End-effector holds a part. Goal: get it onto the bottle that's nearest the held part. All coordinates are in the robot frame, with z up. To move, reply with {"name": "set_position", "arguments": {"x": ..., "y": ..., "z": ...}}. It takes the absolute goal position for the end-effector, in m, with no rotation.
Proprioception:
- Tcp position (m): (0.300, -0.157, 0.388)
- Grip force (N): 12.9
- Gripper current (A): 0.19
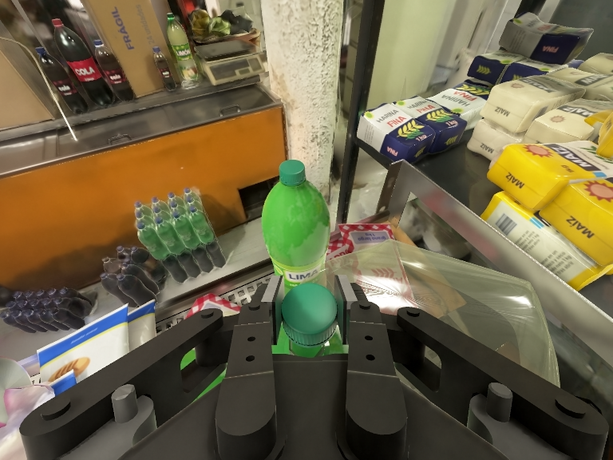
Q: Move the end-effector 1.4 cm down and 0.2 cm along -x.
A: {"name": "set_position", "arguments": {"x": 0.298, "y": -0.157, "z": 0.374}}
